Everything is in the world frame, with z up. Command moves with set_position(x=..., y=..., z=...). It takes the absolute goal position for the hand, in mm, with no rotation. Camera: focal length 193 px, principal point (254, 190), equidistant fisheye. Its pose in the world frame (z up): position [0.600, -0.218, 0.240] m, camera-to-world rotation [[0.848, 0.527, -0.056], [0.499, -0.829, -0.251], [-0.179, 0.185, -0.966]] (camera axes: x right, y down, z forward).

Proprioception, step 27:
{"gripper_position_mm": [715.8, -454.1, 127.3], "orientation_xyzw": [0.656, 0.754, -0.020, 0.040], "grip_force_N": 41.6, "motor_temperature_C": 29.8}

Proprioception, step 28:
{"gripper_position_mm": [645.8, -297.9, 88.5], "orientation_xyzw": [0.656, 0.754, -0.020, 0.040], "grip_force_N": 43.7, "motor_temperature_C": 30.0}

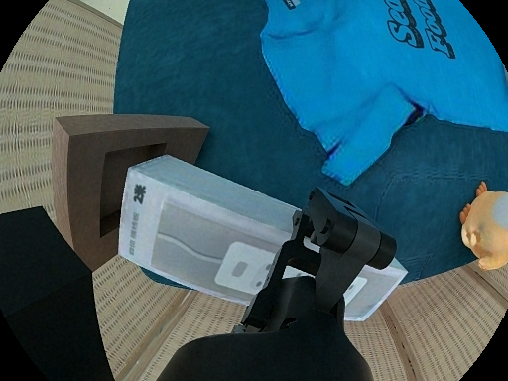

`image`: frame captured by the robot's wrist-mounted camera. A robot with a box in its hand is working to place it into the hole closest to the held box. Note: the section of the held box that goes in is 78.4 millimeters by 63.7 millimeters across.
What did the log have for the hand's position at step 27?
[715.8, -454.1, 127.3]
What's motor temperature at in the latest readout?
30.0 C
